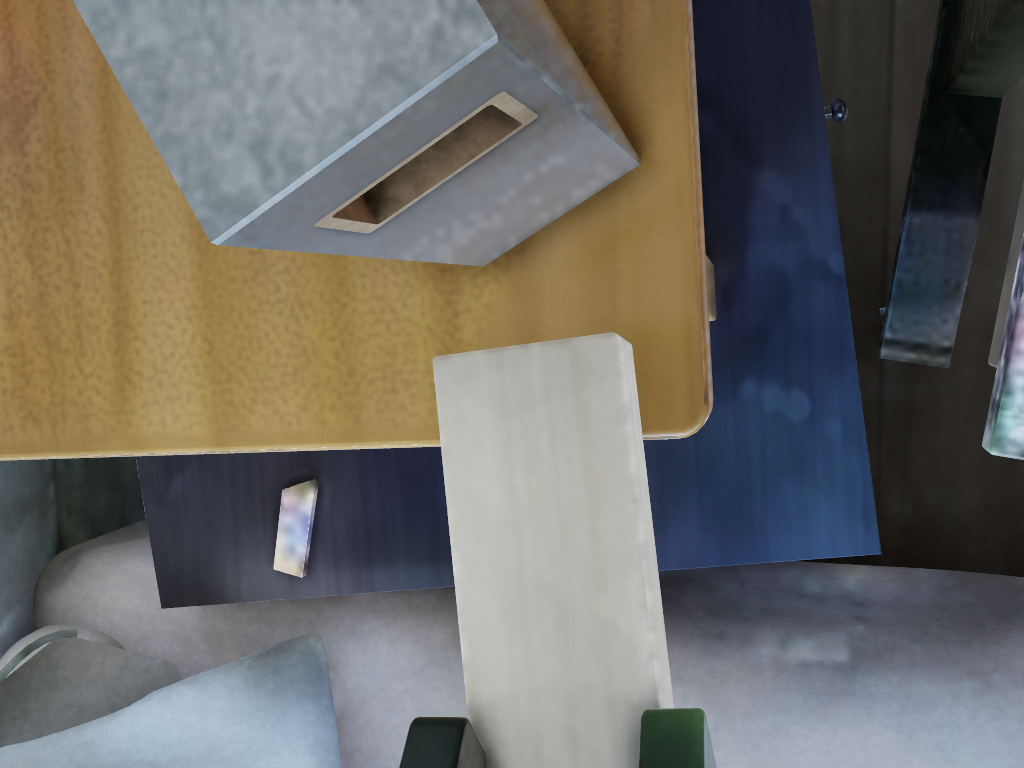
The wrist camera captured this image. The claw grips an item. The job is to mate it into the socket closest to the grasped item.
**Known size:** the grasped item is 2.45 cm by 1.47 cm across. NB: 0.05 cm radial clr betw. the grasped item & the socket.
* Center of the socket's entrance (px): [429, 169]
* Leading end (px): [534, 348]
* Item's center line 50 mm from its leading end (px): [575, 728]
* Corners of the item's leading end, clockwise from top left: [430, 356], [616, 331], [632, 342], [463, 364]
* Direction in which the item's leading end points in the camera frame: [-0.11, -0.99, 0.08]
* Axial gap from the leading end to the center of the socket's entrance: 27.7 mm
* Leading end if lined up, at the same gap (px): [534, 347]
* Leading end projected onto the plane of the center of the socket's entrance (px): [431, 174]
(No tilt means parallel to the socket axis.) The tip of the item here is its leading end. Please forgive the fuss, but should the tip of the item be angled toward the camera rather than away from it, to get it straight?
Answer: Yes
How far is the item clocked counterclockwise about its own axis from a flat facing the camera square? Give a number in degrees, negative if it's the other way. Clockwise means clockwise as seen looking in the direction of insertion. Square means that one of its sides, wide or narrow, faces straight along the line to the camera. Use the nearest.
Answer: +12
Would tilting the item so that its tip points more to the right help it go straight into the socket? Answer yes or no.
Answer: no
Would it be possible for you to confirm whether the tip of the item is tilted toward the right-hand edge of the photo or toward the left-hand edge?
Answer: It is tilted toward the right-hand edge.
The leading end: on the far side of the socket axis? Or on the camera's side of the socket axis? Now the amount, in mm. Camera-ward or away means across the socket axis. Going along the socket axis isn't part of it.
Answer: Far side, 2.4 mm
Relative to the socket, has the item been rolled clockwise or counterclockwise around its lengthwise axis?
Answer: Clockwise
